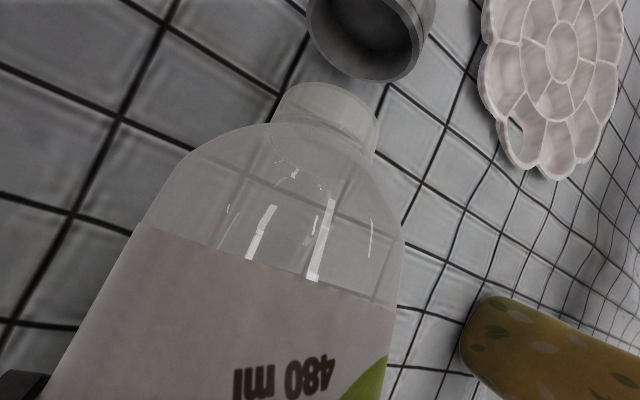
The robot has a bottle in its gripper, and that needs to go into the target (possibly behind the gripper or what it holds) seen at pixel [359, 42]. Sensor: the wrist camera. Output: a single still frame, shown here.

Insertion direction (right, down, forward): [0.42, -0.91, 0.06]
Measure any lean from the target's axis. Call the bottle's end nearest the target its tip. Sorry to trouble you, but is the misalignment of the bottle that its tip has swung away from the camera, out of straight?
Yes
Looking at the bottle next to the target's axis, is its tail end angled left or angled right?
Right
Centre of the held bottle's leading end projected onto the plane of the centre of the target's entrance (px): (364, 48)
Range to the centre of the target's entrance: 10.3 cm
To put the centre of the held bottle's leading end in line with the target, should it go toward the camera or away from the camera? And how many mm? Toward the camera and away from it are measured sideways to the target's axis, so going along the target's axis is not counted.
Toward, 1.4 mm
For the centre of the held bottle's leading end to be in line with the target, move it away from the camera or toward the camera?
Toward
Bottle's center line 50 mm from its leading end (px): (275, 261)
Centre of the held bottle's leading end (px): (328, 125)
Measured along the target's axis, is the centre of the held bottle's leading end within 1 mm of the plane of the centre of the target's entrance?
No
